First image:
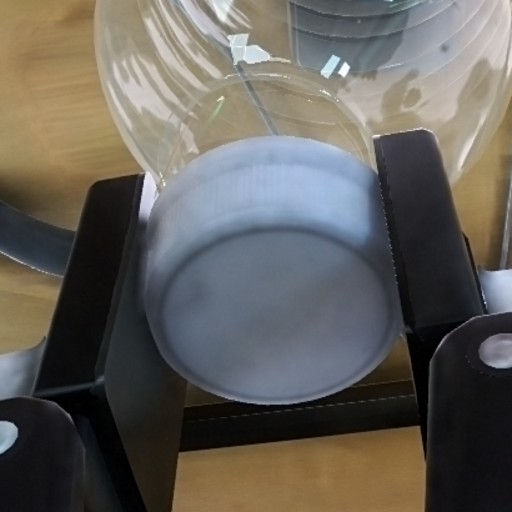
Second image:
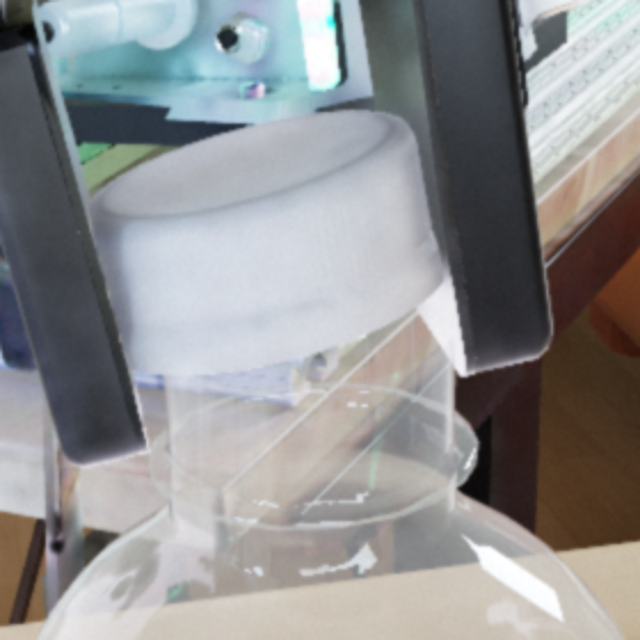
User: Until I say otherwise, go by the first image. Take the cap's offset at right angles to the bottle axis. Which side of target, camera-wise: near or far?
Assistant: Near.
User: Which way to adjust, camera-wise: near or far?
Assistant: Far.
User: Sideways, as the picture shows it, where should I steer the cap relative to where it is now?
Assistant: Further left
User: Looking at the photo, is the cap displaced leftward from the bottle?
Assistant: No
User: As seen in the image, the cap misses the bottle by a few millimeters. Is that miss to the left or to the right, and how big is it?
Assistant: To the right, 3 mm
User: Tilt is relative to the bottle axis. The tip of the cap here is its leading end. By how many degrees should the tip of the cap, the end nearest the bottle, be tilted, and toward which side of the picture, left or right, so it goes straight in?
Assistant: 9° to the right
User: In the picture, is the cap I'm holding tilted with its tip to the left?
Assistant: Yes
